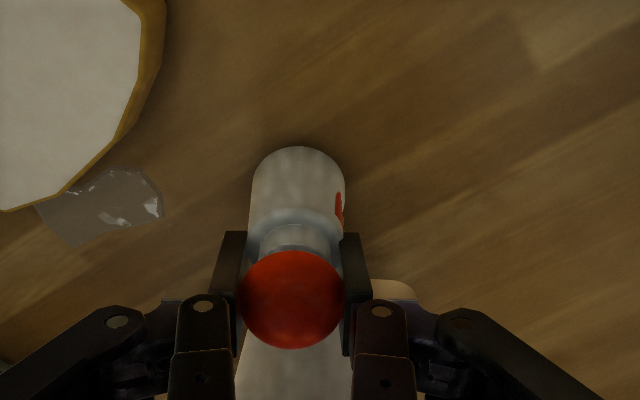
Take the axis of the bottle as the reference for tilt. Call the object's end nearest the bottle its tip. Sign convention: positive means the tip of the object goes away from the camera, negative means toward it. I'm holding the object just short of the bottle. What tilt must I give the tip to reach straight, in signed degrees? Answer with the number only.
-8

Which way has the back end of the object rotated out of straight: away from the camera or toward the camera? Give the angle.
Toward the camera, 8°

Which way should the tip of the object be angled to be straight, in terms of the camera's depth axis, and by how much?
Toward the camera, 8°

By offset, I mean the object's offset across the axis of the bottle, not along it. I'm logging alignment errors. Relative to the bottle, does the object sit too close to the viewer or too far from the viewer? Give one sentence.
It sits too far from the viewer.

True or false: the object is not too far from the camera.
False

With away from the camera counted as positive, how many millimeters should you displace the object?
-2 mm
